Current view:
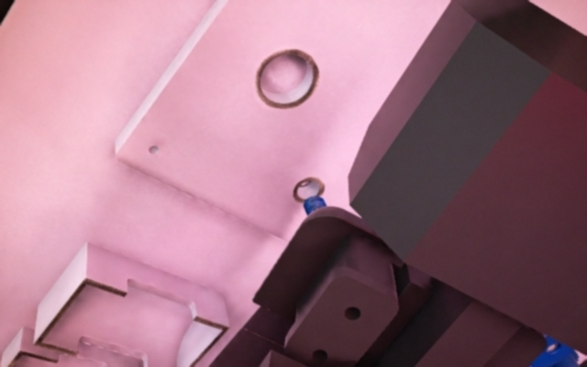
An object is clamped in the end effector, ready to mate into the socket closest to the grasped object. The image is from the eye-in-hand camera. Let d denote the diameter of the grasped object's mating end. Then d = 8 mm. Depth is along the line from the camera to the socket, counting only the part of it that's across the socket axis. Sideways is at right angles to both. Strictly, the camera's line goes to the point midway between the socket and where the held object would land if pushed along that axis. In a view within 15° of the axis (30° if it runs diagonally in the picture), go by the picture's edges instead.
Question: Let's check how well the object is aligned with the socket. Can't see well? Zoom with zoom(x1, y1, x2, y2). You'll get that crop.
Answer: zoom(260, 140, 360, 240)
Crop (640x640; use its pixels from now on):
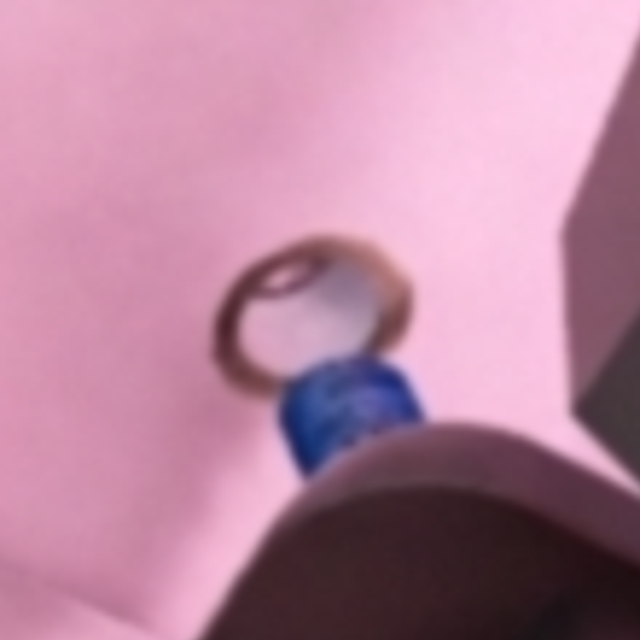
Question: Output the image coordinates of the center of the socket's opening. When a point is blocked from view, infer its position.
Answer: (312, 321)
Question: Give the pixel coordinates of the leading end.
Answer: (344, 406)
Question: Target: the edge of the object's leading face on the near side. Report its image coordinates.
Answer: (322, 358)
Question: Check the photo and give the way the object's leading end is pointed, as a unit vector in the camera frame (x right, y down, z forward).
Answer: [-0.24, -0.57, 0.78]
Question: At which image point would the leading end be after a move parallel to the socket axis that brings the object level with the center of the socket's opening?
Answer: (287, 282)
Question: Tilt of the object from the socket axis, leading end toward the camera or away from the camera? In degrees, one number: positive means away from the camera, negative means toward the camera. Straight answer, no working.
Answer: +0.4
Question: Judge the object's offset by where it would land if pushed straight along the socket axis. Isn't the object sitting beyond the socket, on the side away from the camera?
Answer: No
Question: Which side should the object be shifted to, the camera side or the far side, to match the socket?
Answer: The far side, 3.7 mm.
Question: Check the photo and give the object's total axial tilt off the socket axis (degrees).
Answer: 0.6 degrees
